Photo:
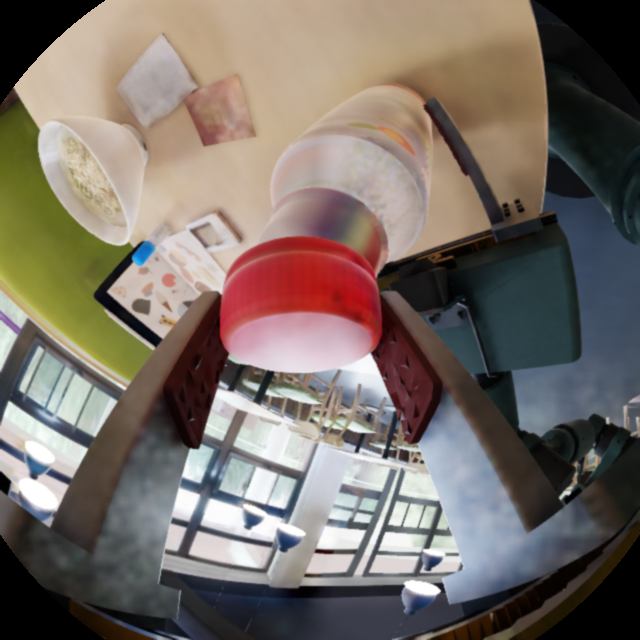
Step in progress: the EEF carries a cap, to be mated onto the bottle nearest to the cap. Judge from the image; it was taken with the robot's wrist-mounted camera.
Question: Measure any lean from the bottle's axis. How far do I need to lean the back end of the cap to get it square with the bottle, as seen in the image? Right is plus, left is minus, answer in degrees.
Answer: -21°

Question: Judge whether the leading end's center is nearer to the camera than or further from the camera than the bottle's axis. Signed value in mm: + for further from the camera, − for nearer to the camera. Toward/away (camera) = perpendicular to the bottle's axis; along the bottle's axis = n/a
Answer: 0.0
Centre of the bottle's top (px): (312, 270)
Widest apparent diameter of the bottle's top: 122 px
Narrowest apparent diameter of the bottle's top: 77 px
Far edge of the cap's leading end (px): (286, 326)
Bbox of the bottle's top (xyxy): [257, 220, 373, 307]
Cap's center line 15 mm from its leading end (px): (301, 341)
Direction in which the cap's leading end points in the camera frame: [-0.05, -0.87, 0.50]
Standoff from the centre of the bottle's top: 8.4 mm
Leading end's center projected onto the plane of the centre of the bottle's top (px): (311, 269)
